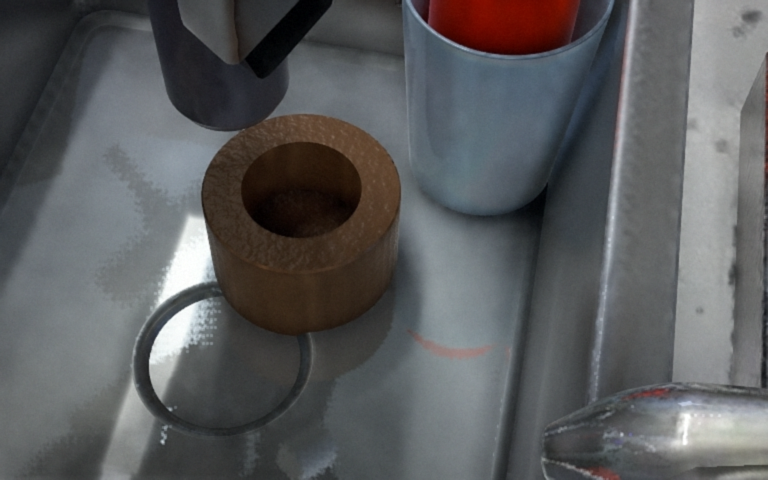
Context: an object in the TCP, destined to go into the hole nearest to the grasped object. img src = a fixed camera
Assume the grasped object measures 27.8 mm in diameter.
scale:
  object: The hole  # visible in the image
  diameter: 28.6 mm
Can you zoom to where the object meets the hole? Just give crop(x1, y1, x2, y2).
crop(20, 0, 450, 430)
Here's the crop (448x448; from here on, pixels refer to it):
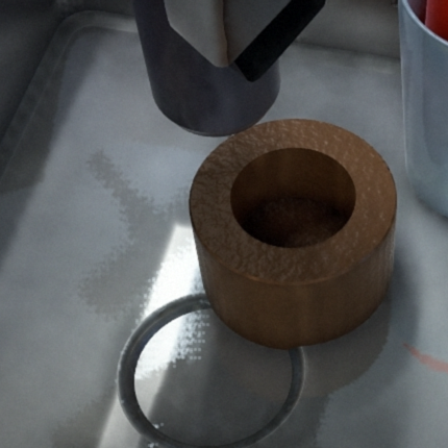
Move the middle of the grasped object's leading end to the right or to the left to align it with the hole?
Right
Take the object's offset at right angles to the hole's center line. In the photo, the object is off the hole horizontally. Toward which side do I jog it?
The right side
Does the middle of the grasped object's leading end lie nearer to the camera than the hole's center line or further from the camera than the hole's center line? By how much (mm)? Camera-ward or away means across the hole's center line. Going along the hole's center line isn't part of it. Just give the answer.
14 mm further
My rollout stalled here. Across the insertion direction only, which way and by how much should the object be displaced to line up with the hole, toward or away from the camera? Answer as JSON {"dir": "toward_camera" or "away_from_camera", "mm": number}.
{"dir": "toward_camera", "mm": 14}
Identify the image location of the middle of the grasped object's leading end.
(218, 94)
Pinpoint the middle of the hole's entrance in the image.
(293, 196)
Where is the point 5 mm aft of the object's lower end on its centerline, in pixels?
(216, 79)
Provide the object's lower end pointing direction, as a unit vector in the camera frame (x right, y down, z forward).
[-0.02, 0.54, 0.84]
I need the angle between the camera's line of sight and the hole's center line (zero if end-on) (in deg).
37
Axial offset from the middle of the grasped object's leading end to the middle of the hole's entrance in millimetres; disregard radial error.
20 mm
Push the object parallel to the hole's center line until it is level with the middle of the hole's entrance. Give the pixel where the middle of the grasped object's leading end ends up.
(226, 153)
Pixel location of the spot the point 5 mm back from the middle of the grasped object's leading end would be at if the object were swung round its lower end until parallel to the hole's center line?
(216, 78)
